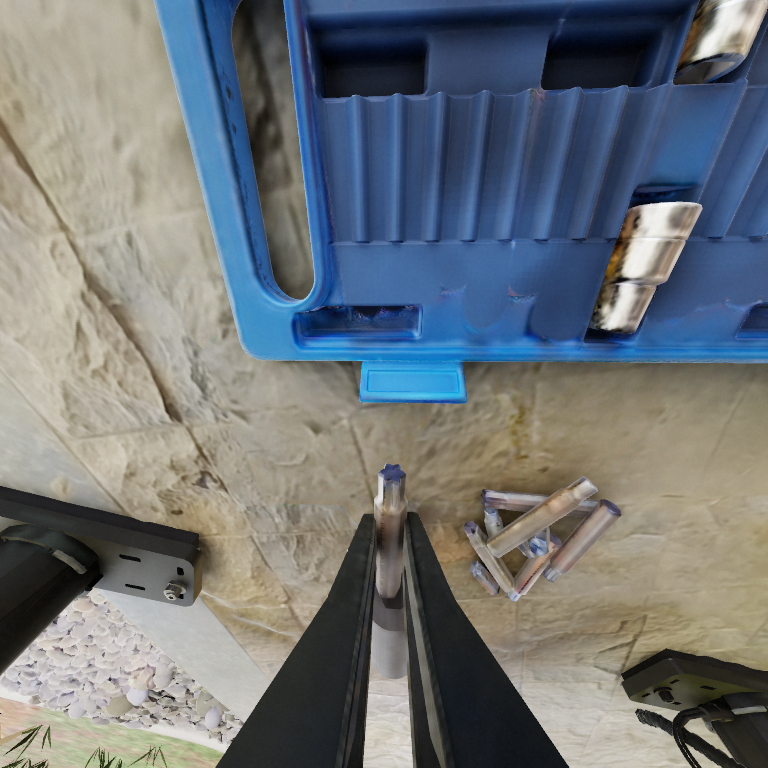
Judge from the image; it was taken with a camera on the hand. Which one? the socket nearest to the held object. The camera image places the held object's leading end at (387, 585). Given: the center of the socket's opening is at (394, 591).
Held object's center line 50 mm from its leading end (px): (390, 520)
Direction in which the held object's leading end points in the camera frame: [-0.01, 0.86, 0.51]
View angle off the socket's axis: 25.9 degrees
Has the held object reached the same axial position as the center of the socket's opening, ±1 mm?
Yes
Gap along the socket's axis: 1 mm
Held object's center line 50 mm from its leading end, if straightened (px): (387, 506)
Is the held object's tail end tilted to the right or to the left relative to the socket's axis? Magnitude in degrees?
Right, 1.3 degrees
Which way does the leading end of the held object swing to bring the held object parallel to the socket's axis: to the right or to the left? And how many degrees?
Right, 1.3 degrees
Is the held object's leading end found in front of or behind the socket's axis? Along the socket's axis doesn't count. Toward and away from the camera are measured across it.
Behind
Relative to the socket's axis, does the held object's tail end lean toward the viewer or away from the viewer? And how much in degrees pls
Toward, 6.1 degrees
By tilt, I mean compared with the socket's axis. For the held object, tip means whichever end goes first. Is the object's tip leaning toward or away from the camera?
It's leaning away from the camera.
